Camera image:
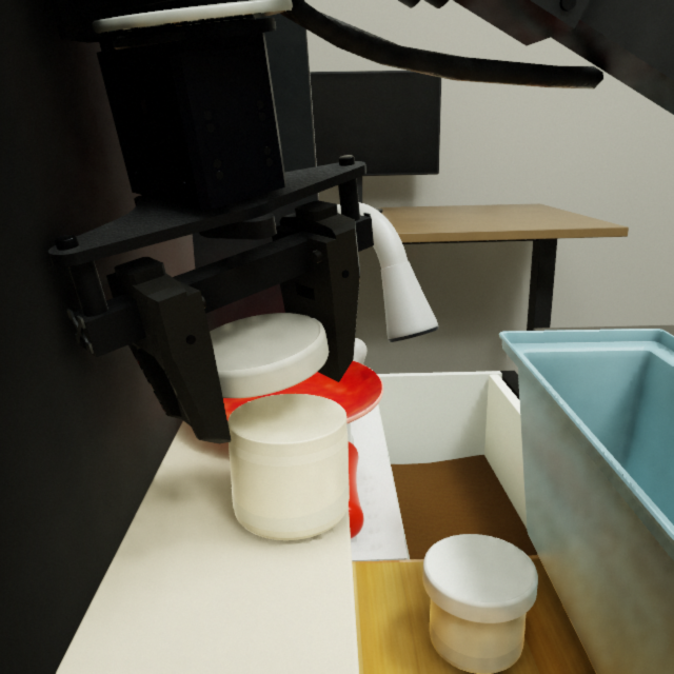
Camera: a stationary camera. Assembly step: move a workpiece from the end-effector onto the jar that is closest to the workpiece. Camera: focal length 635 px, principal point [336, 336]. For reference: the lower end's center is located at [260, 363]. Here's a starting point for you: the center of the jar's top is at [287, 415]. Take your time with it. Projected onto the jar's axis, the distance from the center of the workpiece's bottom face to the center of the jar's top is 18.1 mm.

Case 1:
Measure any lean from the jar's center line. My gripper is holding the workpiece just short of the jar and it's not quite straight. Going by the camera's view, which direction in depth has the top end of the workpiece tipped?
Toward the camera
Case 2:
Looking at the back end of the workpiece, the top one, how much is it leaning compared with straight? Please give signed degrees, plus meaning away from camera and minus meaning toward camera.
-6°
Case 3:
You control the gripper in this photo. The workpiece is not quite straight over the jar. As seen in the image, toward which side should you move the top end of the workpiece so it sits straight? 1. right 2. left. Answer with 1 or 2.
1
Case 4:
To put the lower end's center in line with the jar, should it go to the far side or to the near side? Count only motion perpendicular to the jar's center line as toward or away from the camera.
Near side
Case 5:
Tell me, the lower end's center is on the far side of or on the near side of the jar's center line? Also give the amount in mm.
2.1 mm to the far side
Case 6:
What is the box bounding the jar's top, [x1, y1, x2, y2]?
[227, 393, 346, 442]
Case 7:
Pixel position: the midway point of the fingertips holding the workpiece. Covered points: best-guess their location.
[266, 397]
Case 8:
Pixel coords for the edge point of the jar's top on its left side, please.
[227, 419]
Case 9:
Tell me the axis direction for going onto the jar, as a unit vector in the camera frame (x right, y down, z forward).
[0.02, 0.95, 0.30]
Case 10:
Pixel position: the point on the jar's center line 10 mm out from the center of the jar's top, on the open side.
[286, 387]
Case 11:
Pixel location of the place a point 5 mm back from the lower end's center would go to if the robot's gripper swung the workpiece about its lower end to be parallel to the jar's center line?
[259, 349]
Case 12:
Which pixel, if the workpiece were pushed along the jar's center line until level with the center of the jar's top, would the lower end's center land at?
[263, 414]
